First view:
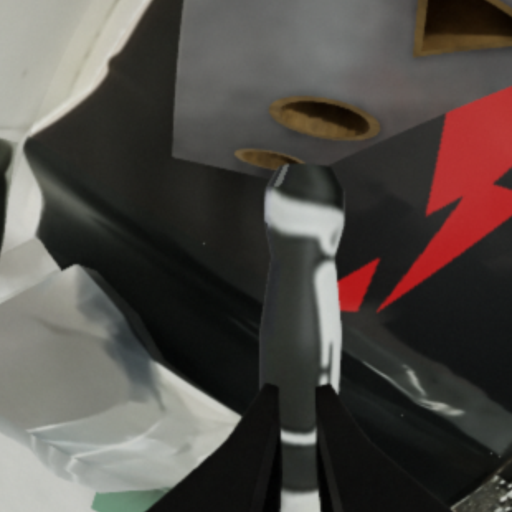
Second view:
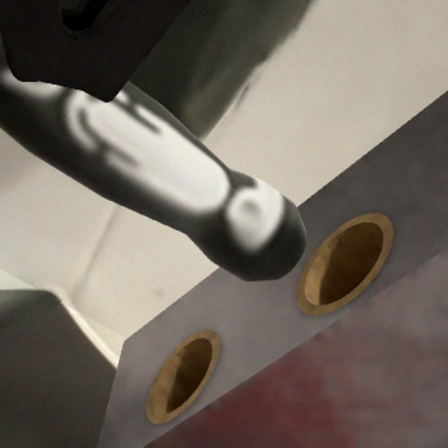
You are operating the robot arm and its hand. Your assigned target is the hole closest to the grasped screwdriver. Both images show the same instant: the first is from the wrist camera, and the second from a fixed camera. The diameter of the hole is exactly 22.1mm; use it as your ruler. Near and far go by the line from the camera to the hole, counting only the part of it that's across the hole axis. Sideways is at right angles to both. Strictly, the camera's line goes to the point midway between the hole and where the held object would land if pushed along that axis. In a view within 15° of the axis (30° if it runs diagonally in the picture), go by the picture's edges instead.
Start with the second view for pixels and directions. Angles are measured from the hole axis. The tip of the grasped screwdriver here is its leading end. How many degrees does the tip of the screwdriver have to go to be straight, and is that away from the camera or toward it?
8°, toward the camera
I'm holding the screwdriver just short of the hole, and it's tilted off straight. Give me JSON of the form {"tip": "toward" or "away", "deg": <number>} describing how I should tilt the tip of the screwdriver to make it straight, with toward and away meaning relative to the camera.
{"tip": "toward", "deg": 8}
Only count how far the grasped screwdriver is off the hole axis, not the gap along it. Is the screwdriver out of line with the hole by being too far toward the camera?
No
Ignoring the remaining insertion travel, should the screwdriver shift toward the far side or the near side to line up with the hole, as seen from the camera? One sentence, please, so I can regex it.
It should shift toward the near side.
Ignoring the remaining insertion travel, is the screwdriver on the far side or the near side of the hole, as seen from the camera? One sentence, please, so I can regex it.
It is on the far side.
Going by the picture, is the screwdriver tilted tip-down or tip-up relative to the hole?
tip-up
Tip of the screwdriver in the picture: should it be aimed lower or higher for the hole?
lower
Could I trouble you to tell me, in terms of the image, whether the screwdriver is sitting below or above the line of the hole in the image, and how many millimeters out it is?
Below, 6.6 mm
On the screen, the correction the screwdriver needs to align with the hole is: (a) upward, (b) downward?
(a) upward
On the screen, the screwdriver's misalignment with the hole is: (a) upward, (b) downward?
(b) downward
